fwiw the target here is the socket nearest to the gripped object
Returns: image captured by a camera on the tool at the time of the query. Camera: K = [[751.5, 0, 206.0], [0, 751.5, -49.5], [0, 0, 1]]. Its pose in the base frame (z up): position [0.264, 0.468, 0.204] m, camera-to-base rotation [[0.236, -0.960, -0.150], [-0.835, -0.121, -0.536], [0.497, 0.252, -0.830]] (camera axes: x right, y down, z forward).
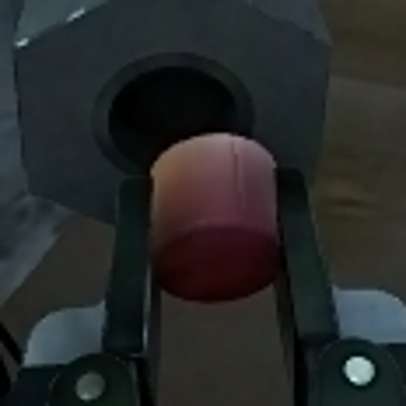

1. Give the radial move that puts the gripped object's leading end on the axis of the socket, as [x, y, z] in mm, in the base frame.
[-2.7, 6.0, -3.4]

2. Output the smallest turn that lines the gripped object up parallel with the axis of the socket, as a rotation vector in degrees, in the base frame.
[-3, 9, -5]

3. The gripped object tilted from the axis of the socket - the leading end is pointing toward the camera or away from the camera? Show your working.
If it were straight, the gripped object would be seen about 42° from end-on
It's seen about 52° from end-on
Its rear end leans 52 - 42 = 10° away from the camera, so its leading end points toward the camera
So: toward

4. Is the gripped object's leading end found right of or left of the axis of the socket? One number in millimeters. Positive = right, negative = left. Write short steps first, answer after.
Leading end at [213, 176], socket at [173, 121]
Gap along the axis ≈ 18.7 mm
Pushed straight in, it lands at [207, 117]
Its miss has a component of 33.9 px right
Scale that way ≈ 4.58 px/mm
Offset = 33.9 / 4.58 = 7.4 mm
So: +7.4

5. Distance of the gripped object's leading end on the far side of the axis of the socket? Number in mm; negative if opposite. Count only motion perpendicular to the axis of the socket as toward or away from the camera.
-0.6

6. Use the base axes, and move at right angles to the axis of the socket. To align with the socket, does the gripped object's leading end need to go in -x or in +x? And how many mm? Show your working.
Move right ≈ -7.4 mm, along [0.29, -0.84, 0.45]
Move away from the camera ≈ 0.6 mm, along [-0.92, -0.38, -0.10]
x: -7.4 × 0.29 + 0.6 × -0.92 = -2.7 mm
So: -x, 2.7 mm

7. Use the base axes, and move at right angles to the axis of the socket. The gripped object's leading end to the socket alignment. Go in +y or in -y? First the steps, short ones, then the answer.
Move right ≈ -7.4 mm, along [0.29, -0.84, 0.45]
Move away from the camera ≈ 0.6 mm, along [-0.92, -0.38, -0.10]
y: -7.4 × -0.84 + 0.6 × -0.38 = 6.0 mm
So: +y

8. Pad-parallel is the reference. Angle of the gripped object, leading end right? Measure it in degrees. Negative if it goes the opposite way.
-1

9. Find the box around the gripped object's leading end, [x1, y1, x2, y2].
[149, 133, 276, 215]

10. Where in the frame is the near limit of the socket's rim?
[169, 66]

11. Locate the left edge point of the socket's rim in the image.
[107, 126]

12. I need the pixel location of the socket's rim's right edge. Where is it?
[239, 116]

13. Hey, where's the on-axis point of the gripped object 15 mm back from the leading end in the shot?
[218, 245]

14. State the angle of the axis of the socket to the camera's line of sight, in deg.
38 deg

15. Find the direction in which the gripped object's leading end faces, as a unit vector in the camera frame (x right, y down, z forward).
[-0.06, -0.58, 0.81]

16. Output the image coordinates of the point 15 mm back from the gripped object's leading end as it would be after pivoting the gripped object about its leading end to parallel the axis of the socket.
[218, 235]

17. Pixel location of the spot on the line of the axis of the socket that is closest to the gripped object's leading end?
[175, 181]

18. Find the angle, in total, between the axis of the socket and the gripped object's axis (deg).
10 deg
